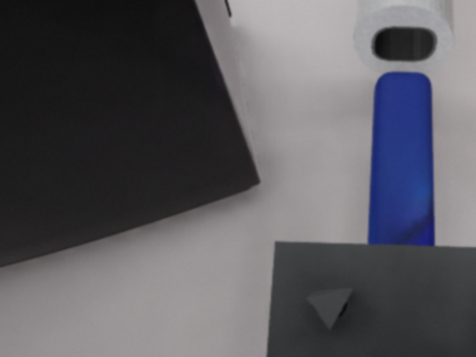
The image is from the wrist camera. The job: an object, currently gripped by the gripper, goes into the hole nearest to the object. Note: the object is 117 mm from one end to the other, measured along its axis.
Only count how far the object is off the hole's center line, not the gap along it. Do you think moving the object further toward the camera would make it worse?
No
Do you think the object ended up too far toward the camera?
No
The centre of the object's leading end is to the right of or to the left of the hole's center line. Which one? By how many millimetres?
Left, 0.3 mm
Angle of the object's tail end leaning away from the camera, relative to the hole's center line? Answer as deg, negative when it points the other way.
-1
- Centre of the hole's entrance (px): (404, 44)
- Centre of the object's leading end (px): (402, 78)
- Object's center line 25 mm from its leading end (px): (402, 139)
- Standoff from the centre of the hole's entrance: 8.8 mm
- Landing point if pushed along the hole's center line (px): (403, 58)
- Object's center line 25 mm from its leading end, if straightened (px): (402, 140)
